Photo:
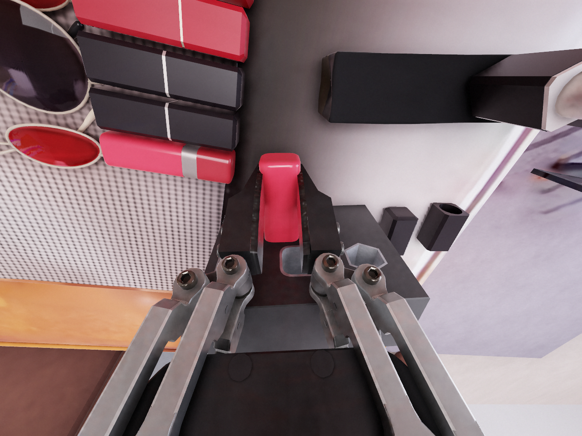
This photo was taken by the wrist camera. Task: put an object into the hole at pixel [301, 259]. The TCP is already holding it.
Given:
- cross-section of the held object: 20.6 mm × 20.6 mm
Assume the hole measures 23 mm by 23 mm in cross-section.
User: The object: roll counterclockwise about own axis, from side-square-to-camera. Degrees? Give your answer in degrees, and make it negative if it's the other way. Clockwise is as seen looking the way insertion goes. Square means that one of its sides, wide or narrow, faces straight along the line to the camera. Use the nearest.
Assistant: -1

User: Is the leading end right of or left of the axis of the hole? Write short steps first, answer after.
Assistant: Leading end at (281,232), hole at (301,259)
Gap along the axis ≈ 11.1 mm
Pushed straight in, it lands at (282,245)
Its miss has a component of 19.3 px left
Scale that way ≈ 1.62 px/mm
Offset = 19.3 / 1.62 = 11.9 mm
=> left

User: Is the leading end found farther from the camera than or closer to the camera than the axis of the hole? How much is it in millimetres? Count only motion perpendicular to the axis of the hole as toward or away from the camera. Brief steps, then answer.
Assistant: Leading end at (281,232), hole at (301,259)
Gap along the axis ≈ 11.1 mm
Pushed straight in, it lands at (282,245)
Its miss has a component of 13.6 px farther from the camera
Scale that way ≈ 1.09 px/mm
Offset = 13.6 / 1.09 = 12.5 mm
=> farther, 12.5 mm

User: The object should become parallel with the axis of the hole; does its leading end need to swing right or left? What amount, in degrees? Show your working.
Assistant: Leading end at (281,232)
30 mm back along its center line: (280,186)
If it were straight, that would be at (280,187)
The difference has a component of 0.2 px right
At about 1.84 px/mm, that's 0.2 / 1.84 = 0.1 mm
Its tail end leans asin(0.1 / 30) = 0° that way
=> 0 degrees

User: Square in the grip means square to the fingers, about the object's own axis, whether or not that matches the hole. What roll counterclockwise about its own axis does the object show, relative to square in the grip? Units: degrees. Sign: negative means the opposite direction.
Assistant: -1
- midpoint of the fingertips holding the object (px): (280,166)
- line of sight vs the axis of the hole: 46 degrees
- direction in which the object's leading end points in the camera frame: [0.00, 0.86, 0.51]
